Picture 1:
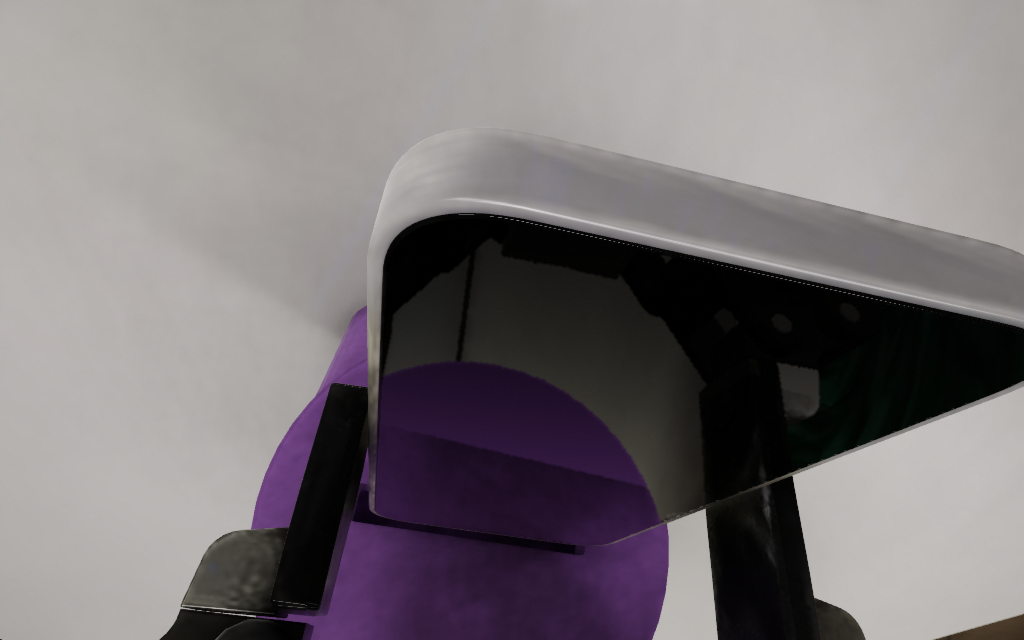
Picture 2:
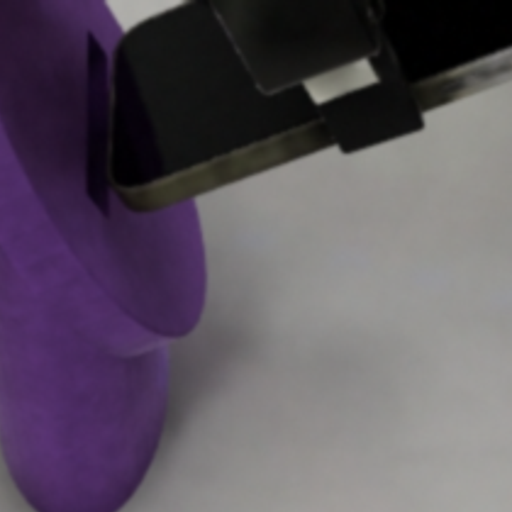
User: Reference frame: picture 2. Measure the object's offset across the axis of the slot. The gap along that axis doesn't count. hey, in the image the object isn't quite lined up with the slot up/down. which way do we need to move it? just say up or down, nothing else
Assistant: up

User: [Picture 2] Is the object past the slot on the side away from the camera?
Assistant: No

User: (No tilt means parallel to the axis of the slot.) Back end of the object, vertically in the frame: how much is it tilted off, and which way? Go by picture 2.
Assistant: 4°, down
